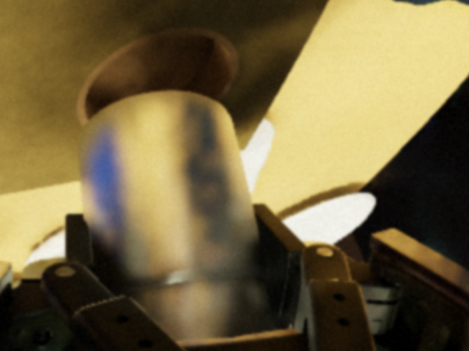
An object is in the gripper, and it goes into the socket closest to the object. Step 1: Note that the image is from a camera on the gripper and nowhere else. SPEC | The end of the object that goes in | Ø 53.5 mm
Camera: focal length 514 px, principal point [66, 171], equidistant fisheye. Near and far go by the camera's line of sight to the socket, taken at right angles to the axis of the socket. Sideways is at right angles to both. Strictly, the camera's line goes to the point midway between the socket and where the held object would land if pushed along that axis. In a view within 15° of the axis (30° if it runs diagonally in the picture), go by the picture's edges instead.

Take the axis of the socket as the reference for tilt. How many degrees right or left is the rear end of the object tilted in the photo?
12° left.
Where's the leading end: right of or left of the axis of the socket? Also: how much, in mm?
7.0 mm left
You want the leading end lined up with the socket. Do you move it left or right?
right
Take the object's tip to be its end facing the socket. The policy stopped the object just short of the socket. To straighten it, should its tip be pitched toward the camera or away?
Its tip should be pitched away from the camera.
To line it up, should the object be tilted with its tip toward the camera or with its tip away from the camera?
Tilt it 5° with its tip away from the camera.
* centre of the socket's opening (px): [160, 91]
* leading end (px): [153, 124]
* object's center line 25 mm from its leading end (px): [164, 193]
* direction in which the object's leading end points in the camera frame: [-0.08, -0.92, 0.38]
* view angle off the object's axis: 64°
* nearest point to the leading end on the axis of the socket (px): [172, 117]
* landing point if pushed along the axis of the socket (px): [141, 97]
